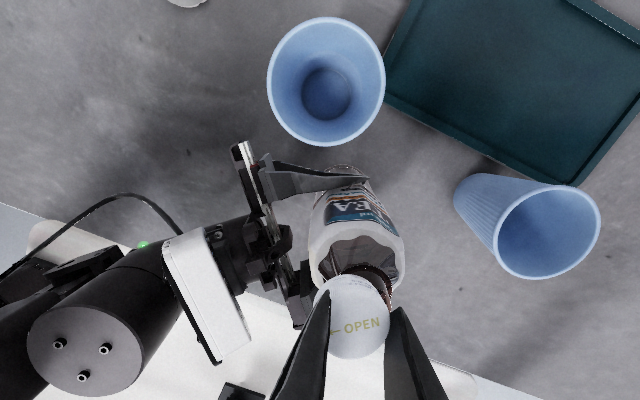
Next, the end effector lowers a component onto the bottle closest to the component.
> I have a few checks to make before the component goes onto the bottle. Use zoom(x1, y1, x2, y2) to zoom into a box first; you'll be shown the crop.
zoom(260, 240, 410, 390)
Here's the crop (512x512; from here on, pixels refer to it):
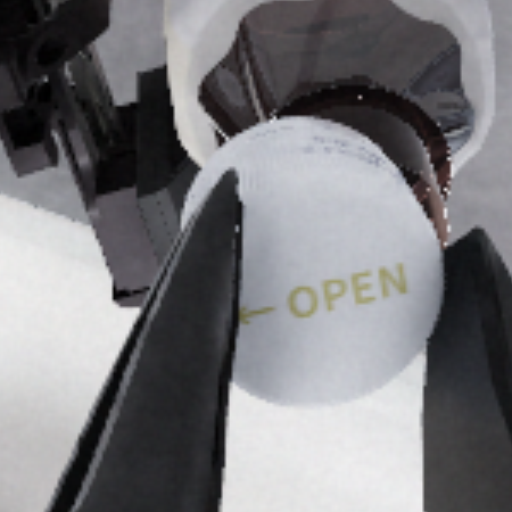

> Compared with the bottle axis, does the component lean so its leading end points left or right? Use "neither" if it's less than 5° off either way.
Left

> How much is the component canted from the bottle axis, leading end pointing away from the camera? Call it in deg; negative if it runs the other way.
9

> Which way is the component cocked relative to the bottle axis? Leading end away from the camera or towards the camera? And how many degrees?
9° away

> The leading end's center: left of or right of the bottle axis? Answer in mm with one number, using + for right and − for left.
-8.5

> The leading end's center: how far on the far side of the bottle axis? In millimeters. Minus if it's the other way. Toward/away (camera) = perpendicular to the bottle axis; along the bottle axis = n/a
-8.3

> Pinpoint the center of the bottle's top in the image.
(361, 234)

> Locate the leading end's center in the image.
(295, 226)

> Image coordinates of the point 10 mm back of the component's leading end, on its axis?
(311, 269)

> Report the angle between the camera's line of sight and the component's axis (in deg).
30

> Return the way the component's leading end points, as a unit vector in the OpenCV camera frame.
[-0.09, -0.12, 0.99]

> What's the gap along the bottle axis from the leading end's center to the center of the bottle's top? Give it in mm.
7.0 mm

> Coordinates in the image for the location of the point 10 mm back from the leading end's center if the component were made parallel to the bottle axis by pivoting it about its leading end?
(301, 283)

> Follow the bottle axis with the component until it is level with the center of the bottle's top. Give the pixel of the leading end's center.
(291, 192)
